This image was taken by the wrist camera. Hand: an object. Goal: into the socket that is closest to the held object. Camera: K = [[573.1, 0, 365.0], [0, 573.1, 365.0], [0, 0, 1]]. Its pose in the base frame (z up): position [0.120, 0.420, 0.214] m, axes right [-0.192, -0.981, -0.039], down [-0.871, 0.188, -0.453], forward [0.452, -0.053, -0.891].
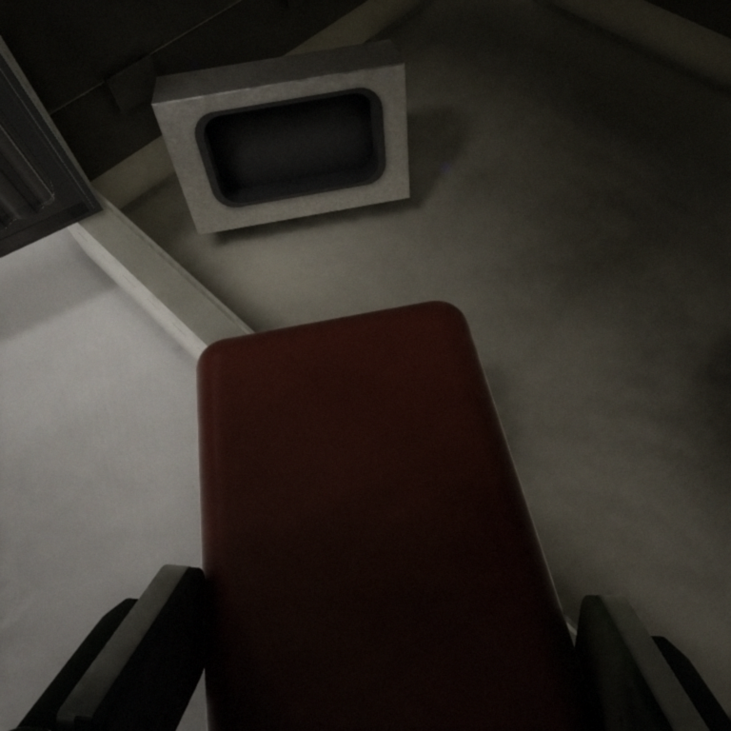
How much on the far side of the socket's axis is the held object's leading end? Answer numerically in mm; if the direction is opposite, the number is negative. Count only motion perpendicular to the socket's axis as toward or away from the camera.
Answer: -4.5
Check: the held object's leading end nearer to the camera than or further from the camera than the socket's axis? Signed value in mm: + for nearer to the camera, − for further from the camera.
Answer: 4.5
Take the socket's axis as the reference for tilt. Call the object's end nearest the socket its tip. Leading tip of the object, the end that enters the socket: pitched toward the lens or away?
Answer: Toward the lens
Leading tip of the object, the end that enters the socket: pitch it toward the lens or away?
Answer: Away
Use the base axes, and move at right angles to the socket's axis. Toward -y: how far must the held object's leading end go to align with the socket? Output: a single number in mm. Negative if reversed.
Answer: 0.0
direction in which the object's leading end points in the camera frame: [-0.17, -0.85, 0.50]
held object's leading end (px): (333, 345)
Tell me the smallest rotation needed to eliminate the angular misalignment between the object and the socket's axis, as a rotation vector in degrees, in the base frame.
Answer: [0, 13, 1]
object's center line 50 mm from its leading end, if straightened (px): (367, 521)
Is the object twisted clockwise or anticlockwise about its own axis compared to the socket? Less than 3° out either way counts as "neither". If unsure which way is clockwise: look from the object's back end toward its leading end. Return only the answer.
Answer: neither
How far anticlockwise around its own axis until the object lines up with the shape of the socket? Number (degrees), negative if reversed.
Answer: -1
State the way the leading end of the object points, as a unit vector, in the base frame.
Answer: [1.00, -0.02, -0.05]
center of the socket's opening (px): (295, 151)
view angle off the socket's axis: 26°
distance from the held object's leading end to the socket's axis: 4.5 mm
